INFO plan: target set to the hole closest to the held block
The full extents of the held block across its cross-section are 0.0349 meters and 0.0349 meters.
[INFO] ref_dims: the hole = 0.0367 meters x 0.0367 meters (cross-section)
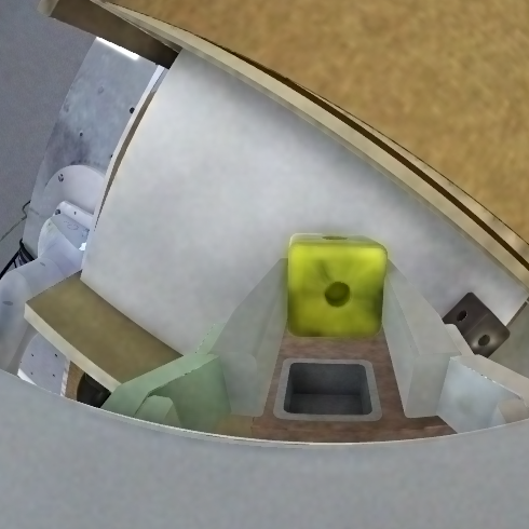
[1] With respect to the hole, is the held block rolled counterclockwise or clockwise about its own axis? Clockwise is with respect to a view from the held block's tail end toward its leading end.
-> Counterclockwise

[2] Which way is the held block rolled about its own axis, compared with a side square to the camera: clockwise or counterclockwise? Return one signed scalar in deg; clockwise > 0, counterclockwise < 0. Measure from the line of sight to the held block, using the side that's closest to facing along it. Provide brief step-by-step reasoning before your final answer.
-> Across its leading end, its midline runs from [289, 321] to [370, 322]
Square to the camera, that would run from [289, 320] to [371, 324]
So it's rolled about 7° counterclockwise
Final answer: -7

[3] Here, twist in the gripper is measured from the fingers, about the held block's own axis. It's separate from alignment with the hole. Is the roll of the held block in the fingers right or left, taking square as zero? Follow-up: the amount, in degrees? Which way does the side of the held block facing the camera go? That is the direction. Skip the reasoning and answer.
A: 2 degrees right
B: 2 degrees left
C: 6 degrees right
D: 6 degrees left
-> C

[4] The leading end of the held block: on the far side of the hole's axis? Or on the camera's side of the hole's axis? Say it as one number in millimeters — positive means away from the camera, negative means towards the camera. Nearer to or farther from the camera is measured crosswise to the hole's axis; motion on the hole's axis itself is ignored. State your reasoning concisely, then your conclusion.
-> Leading end at [330, 322], hole at [327, 386]
Gap along the axis ≈ 31.9 mm
Pushed straight in, it lands at [327, 382]
Its miss has a component of 4.1 px away from the camera
Scale that way ≈ 1.36 px/mm
Offset = 4.1 / 1.36 = 3.0 mm
Final answer: 3.0

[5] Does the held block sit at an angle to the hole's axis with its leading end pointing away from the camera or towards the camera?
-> Towards

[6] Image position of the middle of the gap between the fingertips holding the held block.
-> [334, 279]

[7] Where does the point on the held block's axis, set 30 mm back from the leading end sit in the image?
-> [334, 250]

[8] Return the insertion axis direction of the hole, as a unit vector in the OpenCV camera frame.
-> [-0.03, 0.97, 0.25]

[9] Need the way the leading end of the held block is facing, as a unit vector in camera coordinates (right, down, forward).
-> [-0.04, 0.99, 0.14]

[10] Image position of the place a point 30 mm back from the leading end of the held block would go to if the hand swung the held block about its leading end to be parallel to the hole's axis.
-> [333, 252]
